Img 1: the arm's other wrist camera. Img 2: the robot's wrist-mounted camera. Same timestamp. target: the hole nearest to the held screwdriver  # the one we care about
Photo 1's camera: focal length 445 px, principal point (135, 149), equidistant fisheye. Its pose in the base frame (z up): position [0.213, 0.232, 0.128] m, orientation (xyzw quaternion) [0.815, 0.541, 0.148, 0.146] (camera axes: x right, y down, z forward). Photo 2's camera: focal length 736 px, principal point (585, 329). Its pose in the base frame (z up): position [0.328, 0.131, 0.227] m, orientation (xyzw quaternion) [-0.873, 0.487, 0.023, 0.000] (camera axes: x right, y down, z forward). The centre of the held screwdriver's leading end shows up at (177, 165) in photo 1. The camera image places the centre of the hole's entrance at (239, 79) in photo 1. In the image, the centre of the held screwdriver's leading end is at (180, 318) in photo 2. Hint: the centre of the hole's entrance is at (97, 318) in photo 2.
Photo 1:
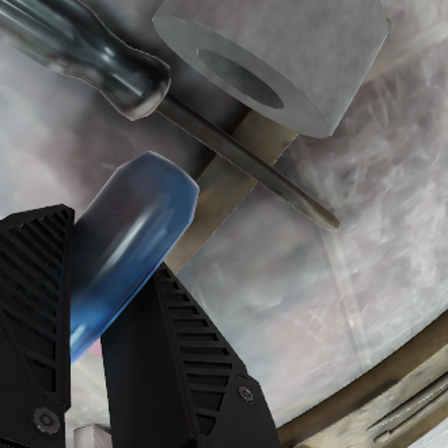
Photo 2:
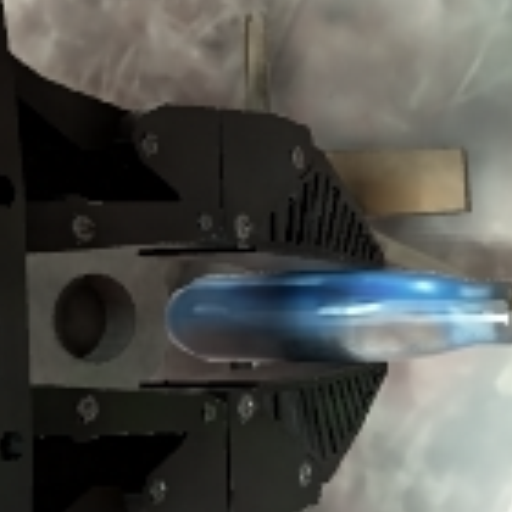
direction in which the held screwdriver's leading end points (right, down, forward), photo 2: [-0.99, 0.01, 0.13]
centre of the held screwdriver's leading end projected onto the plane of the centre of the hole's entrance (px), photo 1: (234, 78)
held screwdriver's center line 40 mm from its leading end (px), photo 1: (88, 280)
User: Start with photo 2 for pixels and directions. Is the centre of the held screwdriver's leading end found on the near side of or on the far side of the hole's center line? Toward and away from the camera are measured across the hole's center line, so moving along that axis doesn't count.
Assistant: far side
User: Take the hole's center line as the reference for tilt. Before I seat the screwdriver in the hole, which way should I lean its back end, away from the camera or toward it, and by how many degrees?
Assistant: Toward the camera, by 9 degrees.
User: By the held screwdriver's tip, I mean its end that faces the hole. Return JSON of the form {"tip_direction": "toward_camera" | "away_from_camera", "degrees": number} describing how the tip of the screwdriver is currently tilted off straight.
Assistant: {"tip_direction": "toward_camera", "degrees": 9}
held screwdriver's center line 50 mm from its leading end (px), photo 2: (354, 317)
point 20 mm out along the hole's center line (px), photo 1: (195, 147)
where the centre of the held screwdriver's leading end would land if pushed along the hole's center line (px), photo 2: (106, 318)
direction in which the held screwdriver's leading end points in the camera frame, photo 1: [0.58, -0.79, -0.20]
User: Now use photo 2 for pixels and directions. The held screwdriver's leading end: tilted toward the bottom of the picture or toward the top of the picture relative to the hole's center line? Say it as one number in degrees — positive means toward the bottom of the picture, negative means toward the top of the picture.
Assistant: 1
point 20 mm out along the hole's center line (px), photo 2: (153, 318)
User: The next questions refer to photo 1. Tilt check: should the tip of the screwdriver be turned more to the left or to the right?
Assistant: left
